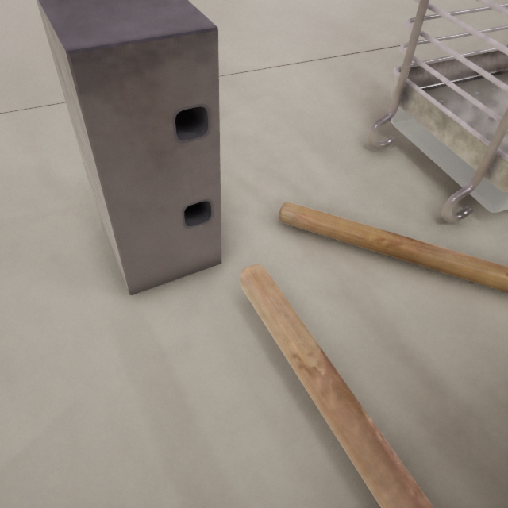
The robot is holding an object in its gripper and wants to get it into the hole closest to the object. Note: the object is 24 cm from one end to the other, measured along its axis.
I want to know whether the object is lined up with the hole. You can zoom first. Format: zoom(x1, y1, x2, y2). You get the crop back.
zoom(90, 130, 340, 380)
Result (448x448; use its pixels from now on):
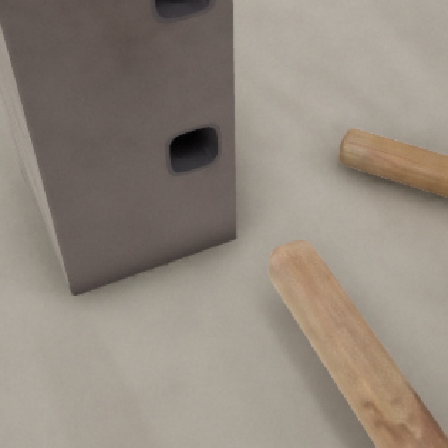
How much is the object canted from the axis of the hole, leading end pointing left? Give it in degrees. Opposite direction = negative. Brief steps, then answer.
Leading end at (285, 254)
20 mm back along its center line: (352, 353)
If it were straight, that would be at (350, 353)
The difference has a component of 1.2 px right
At about 7.15 px/mm, that's 1.2 / 7.15 = 0.2 mm
Its back end leans asin(0.2 / 20) = 1° that way, so its leading end points left
Answer: 1
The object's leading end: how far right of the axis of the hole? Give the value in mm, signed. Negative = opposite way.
3.5
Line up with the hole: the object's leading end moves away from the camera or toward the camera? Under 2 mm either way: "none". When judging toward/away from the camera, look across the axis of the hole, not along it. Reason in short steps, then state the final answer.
Leading end at (285, 254), hole at (194, 150)
Gap along the axis ≈ 32.0 mm
Pushed straight in, it lands at (203, 129)
Its miss has a component of 12.8 px toward the camera
Scale that way ≈ 3.95 px/mm
Offset = 12.8 / 3.95 = 3.2 mm
Answer: Away
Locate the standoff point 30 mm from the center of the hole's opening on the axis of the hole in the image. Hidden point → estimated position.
(267, 266)
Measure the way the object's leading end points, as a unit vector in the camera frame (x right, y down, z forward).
[-0.47, -0.67, 0.57]
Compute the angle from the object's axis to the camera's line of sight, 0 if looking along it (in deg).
57°
